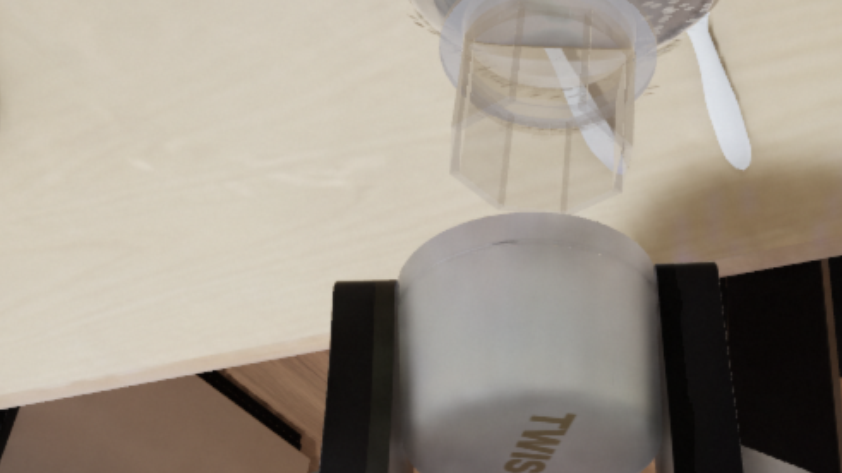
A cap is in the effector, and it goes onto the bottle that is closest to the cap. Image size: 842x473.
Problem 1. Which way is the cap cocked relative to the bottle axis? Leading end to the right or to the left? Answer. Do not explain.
left
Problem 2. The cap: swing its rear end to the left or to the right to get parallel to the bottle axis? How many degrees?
6 degrees left
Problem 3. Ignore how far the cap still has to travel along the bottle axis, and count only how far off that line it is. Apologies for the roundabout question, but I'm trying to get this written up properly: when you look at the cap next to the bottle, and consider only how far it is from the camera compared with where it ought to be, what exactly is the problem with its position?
It's too close to the camera
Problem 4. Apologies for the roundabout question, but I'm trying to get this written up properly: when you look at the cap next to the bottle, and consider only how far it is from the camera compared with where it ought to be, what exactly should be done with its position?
Move it farther from the camera
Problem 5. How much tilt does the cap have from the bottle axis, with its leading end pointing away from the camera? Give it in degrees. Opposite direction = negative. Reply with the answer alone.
1
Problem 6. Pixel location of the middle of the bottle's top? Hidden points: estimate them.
[539, 160]
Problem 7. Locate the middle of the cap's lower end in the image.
[527, 291]
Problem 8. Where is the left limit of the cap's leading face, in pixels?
[396, 290]
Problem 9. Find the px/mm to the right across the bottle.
7.2
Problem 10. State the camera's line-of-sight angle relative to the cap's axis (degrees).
56
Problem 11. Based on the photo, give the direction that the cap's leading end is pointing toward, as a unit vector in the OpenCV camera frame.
[-0.03, -0.82, 0.58]
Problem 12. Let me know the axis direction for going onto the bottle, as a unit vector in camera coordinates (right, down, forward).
[0.07, -0.83, 0.56]
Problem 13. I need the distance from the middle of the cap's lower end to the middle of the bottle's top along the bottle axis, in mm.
25.4
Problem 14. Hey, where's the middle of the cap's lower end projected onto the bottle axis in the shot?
[526, 314]
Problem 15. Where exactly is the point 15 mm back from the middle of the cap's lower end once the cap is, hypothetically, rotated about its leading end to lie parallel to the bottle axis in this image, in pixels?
[517, 399]
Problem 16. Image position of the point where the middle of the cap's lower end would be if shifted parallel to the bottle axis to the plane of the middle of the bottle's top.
[540, 135]
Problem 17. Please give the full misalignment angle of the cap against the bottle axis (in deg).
6
